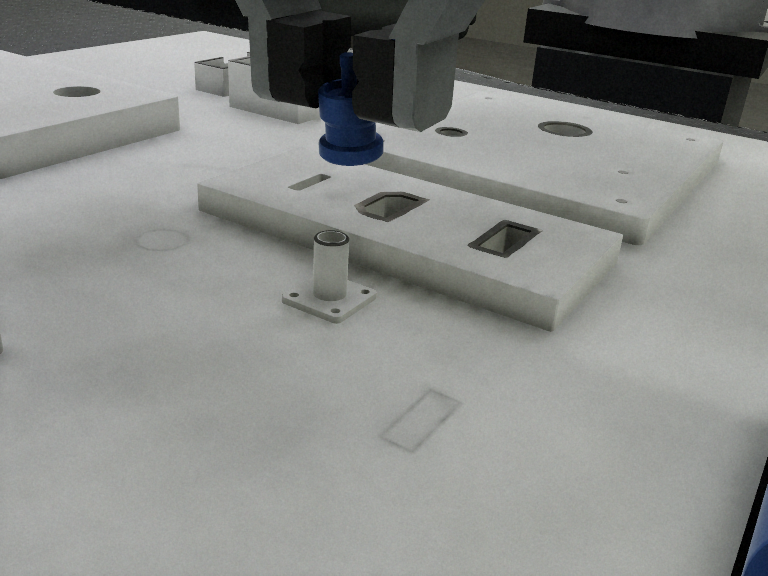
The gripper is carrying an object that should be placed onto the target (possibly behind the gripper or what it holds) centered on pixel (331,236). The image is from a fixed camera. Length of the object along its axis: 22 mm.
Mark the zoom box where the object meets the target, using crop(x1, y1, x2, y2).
crop(220, 0, 490, 270)
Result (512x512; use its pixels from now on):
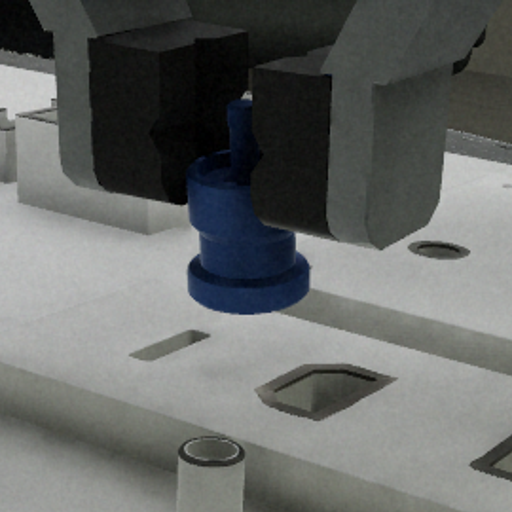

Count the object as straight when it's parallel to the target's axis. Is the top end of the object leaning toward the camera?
Yes

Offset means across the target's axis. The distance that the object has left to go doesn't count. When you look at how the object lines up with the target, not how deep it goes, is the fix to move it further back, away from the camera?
No

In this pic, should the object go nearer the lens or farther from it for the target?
Nearer

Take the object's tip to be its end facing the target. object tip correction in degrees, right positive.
-4
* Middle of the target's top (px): [211, 449]
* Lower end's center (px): [249, 290]
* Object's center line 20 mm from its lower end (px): [243, 123]
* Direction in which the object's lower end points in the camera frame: [0.01, 0.83, 0.55]
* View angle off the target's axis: 66°

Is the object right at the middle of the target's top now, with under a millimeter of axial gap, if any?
No
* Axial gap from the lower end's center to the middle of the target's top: 20.2 mm
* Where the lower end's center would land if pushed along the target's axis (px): [242, 446]
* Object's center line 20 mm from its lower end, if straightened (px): [256, 118]
